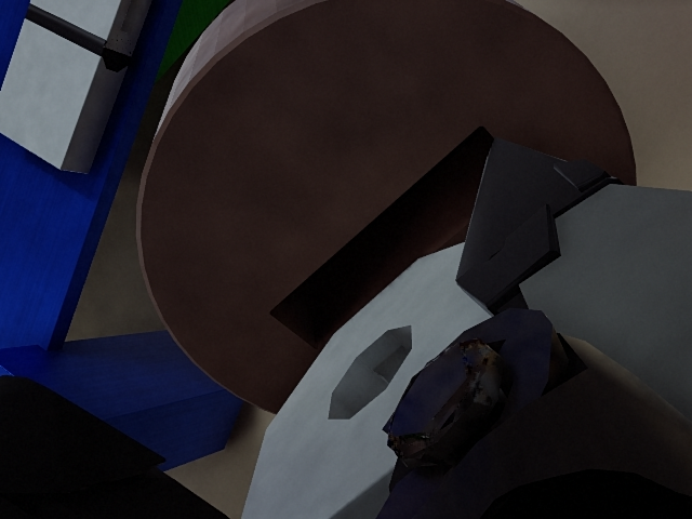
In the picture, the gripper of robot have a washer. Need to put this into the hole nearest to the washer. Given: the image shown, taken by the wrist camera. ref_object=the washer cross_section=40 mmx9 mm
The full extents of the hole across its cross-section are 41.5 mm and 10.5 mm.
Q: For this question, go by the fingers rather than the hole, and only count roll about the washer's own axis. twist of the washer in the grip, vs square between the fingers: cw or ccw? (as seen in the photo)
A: cw
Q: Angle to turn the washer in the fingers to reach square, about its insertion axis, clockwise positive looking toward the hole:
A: -2.9°
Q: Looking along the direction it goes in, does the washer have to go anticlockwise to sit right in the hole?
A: No
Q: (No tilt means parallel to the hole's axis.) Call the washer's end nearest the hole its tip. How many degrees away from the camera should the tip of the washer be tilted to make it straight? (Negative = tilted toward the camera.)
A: -10.3°
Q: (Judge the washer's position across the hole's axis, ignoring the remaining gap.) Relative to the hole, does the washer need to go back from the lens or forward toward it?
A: Forward toward the lens, 5.9 mm.
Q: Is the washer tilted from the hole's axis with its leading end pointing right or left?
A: right
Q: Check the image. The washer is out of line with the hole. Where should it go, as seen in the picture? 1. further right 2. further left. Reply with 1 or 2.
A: 1
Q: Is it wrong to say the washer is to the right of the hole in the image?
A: Yes
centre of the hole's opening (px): (392, 246)
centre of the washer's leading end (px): (397, 317)
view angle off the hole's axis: 30.6°
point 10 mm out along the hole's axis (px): (404, 282)
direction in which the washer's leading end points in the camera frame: [0.07, -0.38, 0.92]
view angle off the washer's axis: 26.7°
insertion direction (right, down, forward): [-0.10, -0.50, 0.86]
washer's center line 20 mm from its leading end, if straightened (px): (425, 416)
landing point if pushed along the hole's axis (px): (388, 282)
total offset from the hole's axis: 6.3 mm
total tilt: 12.3°
